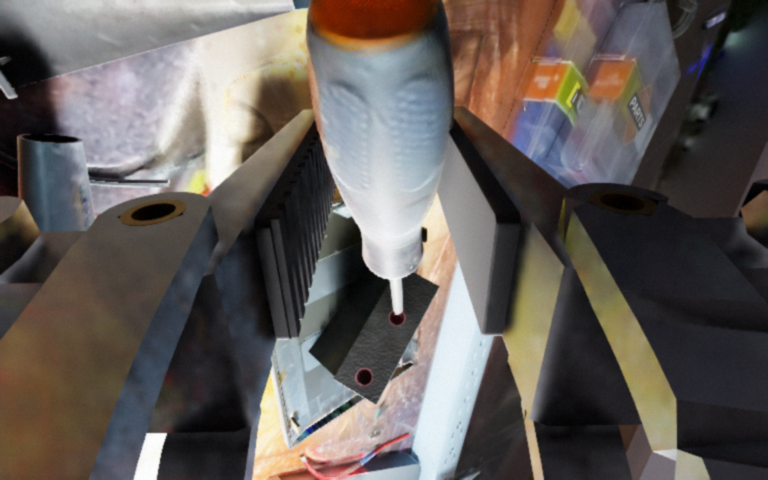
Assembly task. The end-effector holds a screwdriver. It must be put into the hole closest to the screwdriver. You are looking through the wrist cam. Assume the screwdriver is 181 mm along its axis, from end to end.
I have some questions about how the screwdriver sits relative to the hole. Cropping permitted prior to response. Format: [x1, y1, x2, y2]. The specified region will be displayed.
[350, 270, 450, 370]
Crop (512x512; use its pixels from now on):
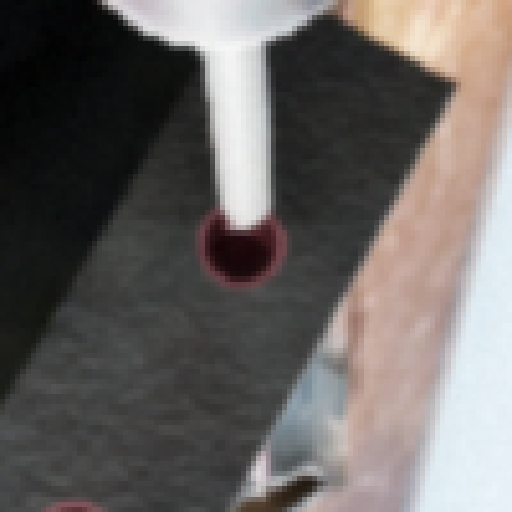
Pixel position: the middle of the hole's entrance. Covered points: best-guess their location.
(241, 244)
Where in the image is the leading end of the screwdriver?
(247, 221)
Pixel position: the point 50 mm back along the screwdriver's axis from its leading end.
(241, 55)
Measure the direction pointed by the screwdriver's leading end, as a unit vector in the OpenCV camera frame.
[0.04, 0.45, 0.89]
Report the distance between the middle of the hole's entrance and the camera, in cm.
23.3 cm
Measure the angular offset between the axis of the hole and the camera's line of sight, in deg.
9°
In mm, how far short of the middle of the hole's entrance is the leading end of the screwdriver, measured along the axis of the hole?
Can't tell exactly from nearly end-on: roughly 0 to 23 mm. A look from the side would settle it.
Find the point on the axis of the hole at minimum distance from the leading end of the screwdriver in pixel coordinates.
(242, 241)
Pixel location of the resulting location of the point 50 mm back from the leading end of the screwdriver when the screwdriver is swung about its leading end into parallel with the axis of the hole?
(276, 128)
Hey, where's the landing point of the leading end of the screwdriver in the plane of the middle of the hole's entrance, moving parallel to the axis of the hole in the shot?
(246, 224)
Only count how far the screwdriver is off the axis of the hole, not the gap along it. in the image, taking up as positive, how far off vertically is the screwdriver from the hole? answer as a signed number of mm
+2 mm
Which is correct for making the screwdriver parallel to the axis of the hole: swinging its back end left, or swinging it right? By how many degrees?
Right, 3°
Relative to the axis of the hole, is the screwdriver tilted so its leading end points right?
Yes
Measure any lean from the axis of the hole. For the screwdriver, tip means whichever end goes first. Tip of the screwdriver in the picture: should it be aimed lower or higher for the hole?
higher
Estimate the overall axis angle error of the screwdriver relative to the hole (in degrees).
8°
